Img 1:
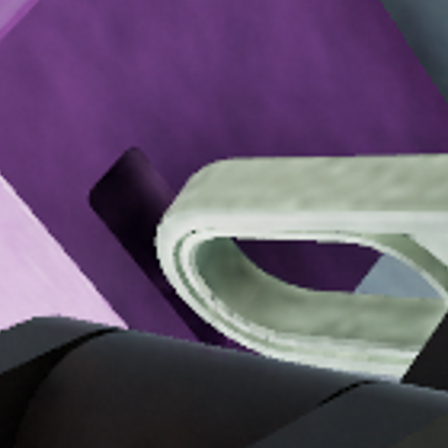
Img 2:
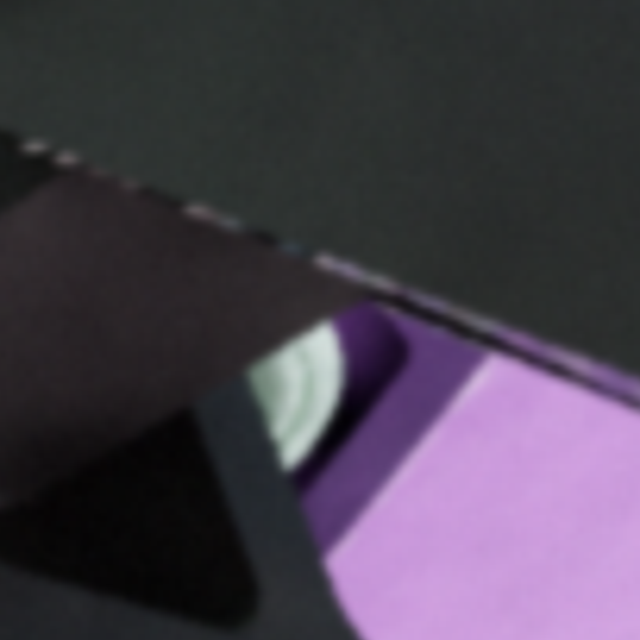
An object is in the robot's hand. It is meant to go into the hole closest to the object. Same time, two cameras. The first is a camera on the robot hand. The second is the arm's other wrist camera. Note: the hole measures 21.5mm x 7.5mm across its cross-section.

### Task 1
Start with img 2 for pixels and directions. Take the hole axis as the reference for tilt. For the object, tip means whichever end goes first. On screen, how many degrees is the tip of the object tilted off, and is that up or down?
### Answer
12°, down

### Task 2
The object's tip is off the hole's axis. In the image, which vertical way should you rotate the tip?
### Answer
Up
